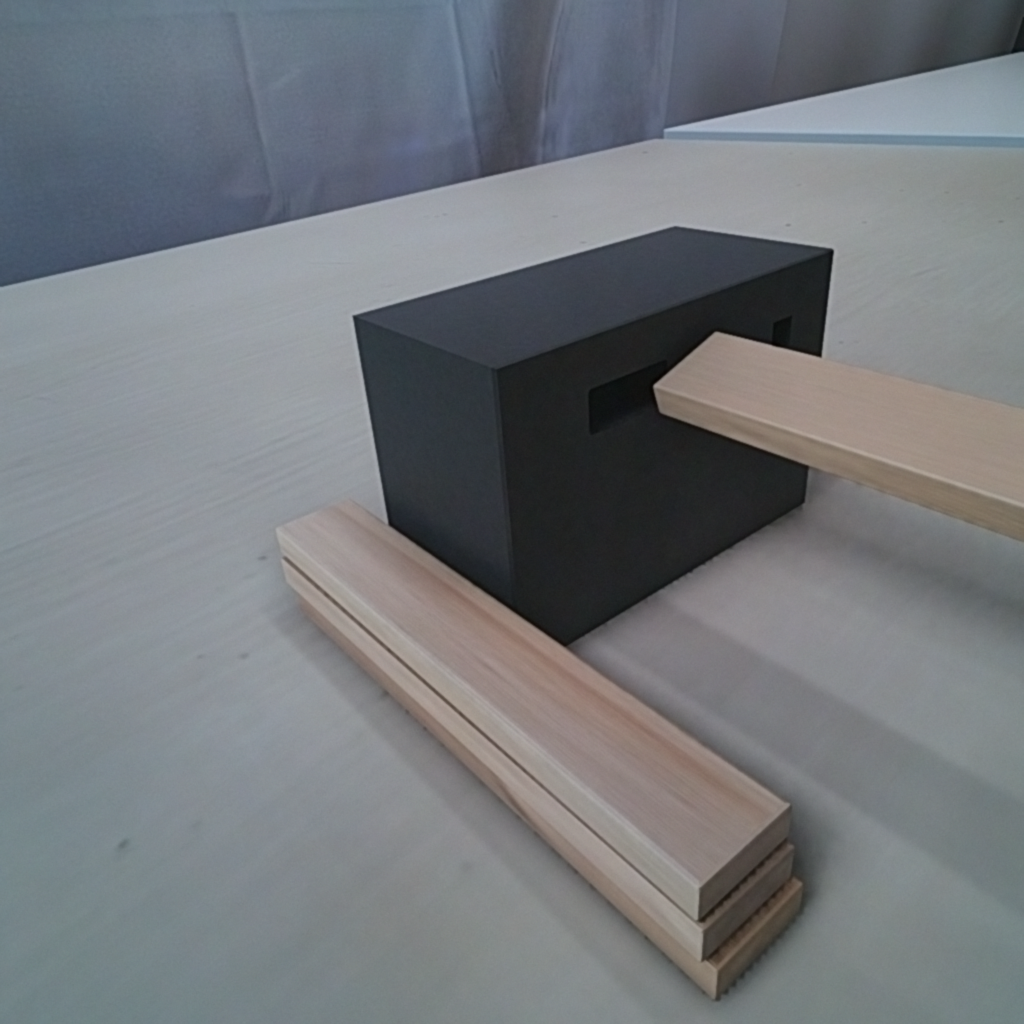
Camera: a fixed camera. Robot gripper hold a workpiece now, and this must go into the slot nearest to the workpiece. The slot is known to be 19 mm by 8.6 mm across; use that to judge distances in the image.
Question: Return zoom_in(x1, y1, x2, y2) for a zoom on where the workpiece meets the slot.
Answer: zoom_in(504, 50, 1024, 570)
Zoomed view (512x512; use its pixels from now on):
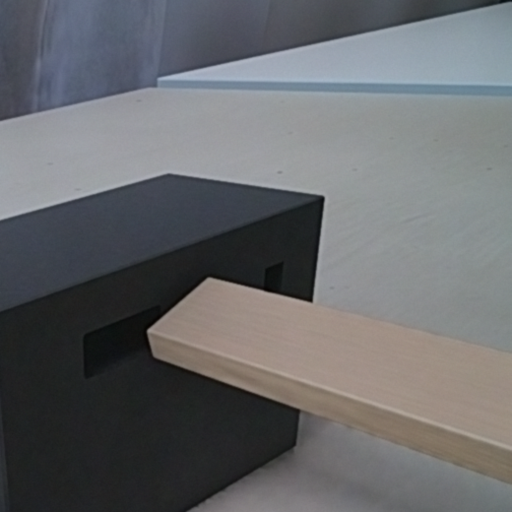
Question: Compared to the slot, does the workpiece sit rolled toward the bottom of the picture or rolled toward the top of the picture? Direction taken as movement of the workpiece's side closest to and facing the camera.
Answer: down
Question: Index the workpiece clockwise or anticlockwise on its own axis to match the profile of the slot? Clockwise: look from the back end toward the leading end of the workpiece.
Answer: clockwise
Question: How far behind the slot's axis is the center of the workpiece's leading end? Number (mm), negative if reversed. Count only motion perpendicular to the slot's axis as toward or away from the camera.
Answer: 10
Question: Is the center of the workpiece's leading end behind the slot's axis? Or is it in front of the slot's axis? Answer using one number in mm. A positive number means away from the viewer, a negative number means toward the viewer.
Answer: 10
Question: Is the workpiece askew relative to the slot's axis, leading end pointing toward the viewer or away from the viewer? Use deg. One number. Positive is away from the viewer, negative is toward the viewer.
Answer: 0.4
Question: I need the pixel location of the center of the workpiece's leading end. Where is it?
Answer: [180, 316]
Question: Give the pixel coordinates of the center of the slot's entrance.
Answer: [123, 342]
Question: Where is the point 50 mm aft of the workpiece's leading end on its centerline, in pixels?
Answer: [465, 402]
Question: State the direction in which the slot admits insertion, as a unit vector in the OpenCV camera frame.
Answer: [-0.63, -0.35, 0.70]
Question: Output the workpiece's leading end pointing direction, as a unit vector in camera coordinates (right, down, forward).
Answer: [-0.62, -0.35, 0.70]
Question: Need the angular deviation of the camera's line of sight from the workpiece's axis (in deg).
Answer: 52.6 degrees
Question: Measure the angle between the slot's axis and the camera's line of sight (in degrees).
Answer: 49.9 degrees
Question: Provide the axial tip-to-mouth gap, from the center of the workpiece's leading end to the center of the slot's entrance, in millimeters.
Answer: 3 mm
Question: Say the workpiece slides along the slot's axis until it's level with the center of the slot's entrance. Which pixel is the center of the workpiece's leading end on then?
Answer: [169, 313]
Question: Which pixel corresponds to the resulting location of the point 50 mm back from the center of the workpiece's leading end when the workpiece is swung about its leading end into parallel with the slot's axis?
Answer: [465, 402]
